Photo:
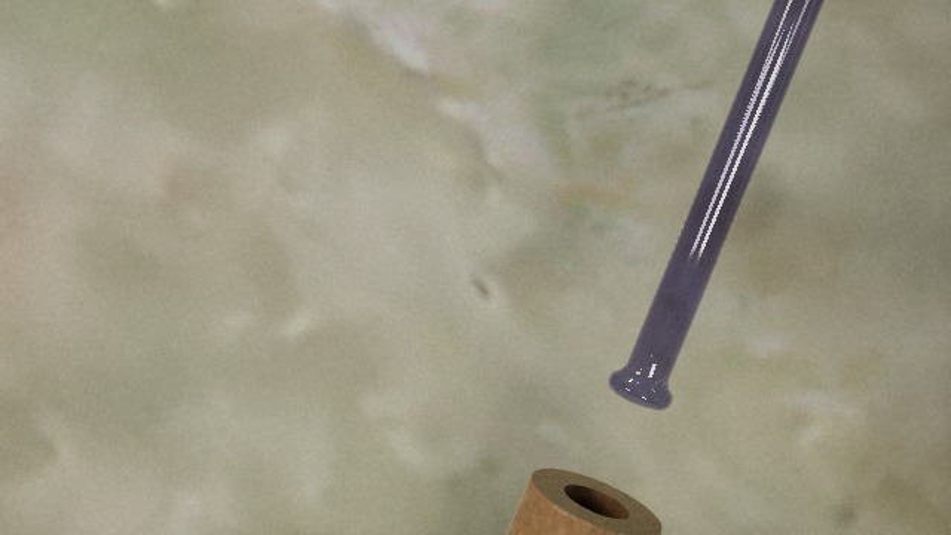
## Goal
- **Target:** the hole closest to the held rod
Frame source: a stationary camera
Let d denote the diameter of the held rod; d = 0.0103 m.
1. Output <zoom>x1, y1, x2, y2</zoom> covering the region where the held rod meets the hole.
<zoom>320, 55, 800, 535</zoom>
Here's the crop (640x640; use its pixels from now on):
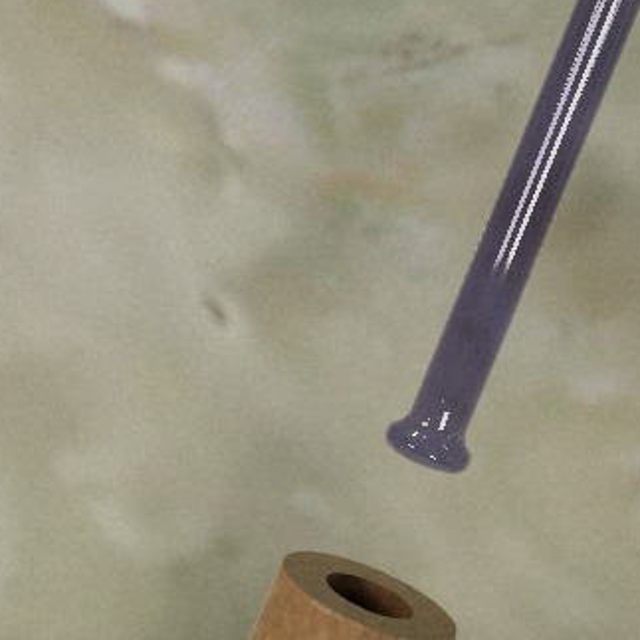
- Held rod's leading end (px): (422, 460)
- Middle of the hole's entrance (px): (369, 595)
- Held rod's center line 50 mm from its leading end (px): (591, 45)
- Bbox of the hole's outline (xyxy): [325, 573, 413, 619]
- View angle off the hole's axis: 72.5 degrees
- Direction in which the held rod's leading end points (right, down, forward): [-0.35, 0.92, 0.17]
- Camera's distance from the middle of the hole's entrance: 24.0 cm
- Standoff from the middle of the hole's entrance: 18.5 mm
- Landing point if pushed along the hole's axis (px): (361, 605)

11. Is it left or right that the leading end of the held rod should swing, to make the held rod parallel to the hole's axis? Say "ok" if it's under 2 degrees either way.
ok

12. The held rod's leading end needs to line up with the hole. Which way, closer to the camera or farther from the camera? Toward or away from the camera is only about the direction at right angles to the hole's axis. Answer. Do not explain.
Farther

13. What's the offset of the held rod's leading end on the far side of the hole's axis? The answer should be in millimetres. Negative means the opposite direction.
-4.5

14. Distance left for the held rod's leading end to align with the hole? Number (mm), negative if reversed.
-0.4
